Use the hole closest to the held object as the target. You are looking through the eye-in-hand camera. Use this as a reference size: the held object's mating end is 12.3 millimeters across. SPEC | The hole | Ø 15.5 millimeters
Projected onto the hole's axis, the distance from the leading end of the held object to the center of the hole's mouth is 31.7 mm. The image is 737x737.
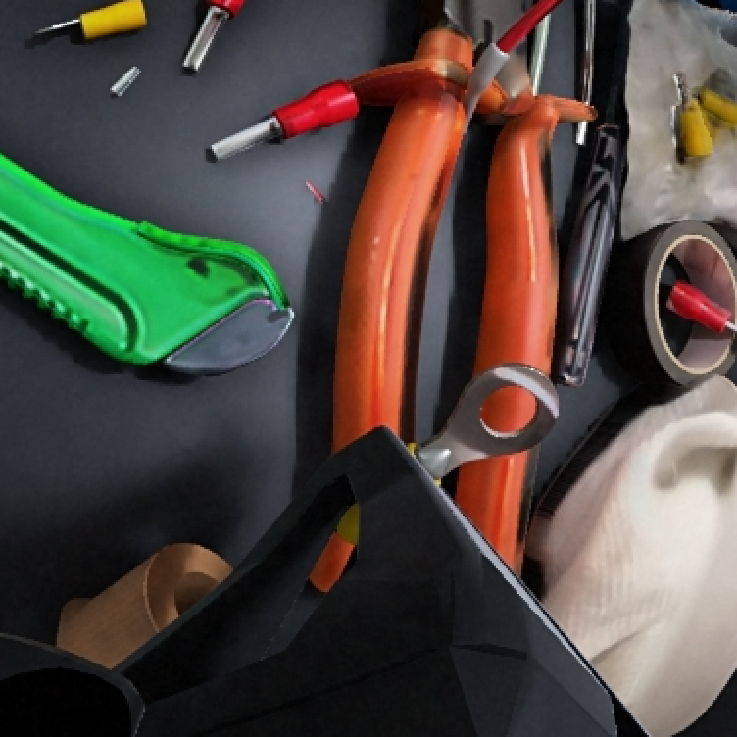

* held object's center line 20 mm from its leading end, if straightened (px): (428, 460)
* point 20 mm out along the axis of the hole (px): (275, 565)
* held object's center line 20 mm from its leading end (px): (430, 461)
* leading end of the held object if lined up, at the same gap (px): (321, 536)
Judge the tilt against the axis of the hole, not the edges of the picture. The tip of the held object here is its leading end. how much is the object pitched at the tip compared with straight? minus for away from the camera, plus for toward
+3°
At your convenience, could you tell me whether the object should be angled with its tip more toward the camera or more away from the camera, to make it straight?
Away
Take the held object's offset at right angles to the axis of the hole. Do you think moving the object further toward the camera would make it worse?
No
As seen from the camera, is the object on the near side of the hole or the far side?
far
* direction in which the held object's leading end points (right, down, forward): [-0.75, 0.55, 0.37]
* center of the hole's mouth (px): (206, 607)
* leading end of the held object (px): (342, 516)
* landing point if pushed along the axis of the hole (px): (231, 586)
